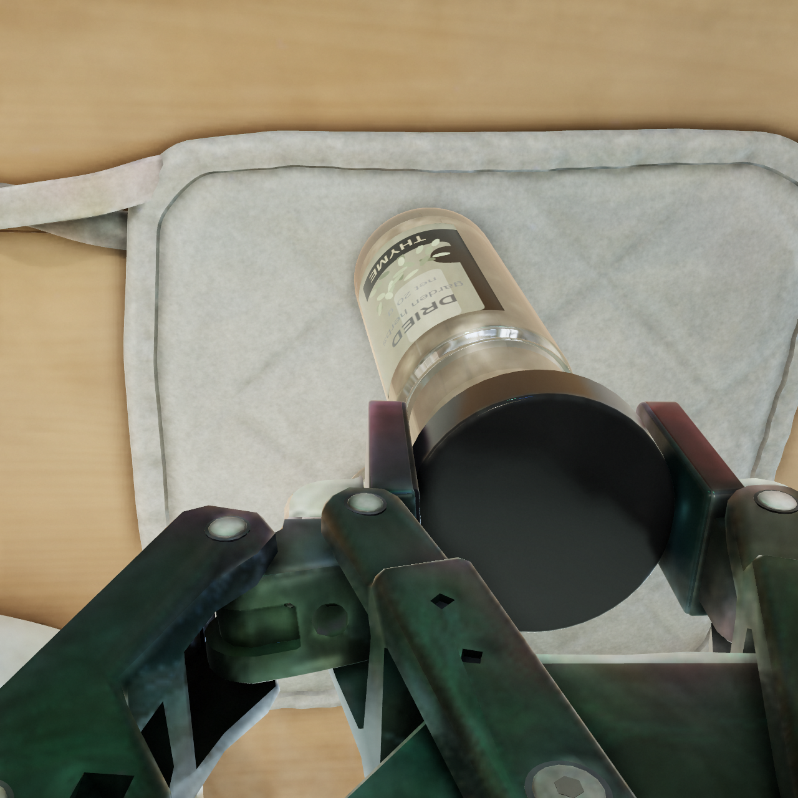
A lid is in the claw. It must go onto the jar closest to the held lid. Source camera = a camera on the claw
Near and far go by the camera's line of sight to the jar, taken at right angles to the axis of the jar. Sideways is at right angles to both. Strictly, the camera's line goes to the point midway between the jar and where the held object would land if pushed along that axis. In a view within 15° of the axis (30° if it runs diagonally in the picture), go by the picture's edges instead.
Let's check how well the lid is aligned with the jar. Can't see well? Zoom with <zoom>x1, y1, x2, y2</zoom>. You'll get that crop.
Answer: <zoom>220, 220, 680, 680</zoom>
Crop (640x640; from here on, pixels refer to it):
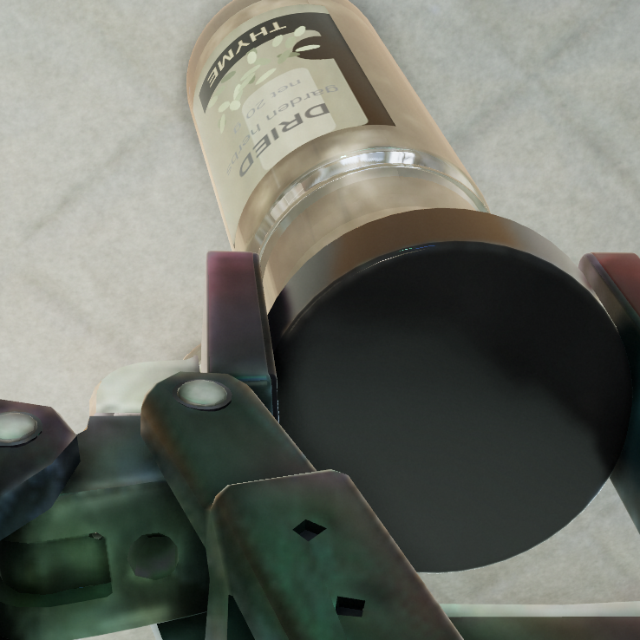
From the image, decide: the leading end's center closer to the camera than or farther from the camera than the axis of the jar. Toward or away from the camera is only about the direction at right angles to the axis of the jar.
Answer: closer
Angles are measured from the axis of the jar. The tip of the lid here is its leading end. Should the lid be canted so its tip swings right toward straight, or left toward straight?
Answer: Left
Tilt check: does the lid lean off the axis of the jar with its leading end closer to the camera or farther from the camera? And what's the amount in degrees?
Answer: farther, 11 deg
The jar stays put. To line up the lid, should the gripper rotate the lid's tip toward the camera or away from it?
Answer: Rotate the tip 11° toward the camera.
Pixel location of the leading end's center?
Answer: (431, 374)
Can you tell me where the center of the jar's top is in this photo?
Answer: (394, 314)
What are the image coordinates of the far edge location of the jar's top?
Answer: (434, 400)
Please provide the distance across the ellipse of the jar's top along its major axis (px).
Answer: 246 px
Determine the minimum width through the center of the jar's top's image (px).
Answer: 195 px
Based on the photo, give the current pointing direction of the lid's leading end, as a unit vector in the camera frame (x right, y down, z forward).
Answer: [-0.03, -0.37, 0.93]
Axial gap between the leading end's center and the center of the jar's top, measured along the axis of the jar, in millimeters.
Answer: 28.4 mm
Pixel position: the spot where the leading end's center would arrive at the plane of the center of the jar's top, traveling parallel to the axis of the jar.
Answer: (374, 254)
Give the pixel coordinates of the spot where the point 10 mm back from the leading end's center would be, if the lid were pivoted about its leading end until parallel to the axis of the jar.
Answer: (455, 425)
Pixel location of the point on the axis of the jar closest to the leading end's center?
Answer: (452, 439)
